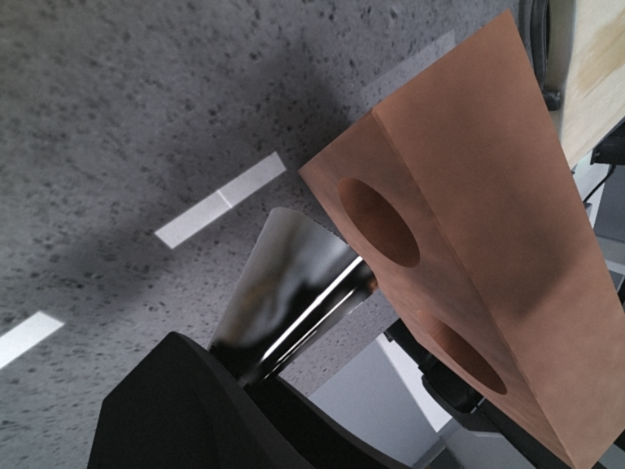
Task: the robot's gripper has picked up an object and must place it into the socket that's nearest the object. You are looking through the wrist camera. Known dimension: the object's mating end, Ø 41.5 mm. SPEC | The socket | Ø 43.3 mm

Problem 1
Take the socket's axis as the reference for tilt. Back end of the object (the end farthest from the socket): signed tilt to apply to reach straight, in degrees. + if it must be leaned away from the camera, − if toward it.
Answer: 10°
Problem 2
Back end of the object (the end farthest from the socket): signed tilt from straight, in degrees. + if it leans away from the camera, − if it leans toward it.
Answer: -10°
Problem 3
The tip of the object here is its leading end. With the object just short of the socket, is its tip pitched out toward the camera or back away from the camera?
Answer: Back away from the camera
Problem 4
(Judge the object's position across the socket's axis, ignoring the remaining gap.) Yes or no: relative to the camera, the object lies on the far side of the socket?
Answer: No
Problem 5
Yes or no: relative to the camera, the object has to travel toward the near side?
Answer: No
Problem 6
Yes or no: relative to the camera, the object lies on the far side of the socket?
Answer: No
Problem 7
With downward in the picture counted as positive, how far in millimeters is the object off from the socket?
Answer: -4.1 mm
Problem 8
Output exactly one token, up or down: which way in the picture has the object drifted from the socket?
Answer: up
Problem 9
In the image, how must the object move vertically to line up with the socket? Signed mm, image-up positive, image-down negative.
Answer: -4.1 mm
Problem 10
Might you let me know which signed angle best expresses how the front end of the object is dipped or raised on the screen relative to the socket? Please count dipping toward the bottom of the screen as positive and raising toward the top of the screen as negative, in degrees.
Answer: -14°
